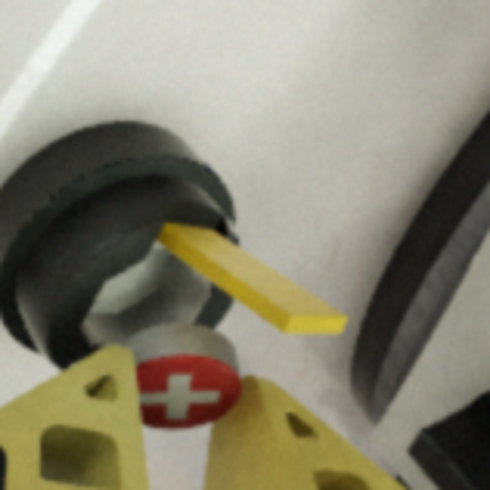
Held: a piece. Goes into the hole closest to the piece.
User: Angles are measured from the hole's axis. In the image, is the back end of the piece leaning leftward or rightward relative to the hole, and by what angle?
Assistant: Leftward, 22.8°
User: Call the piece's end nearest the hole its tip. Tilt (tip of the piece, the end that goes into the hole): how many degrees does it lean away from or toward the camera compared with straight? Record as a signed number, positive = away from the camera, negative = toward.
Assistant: 8.2°
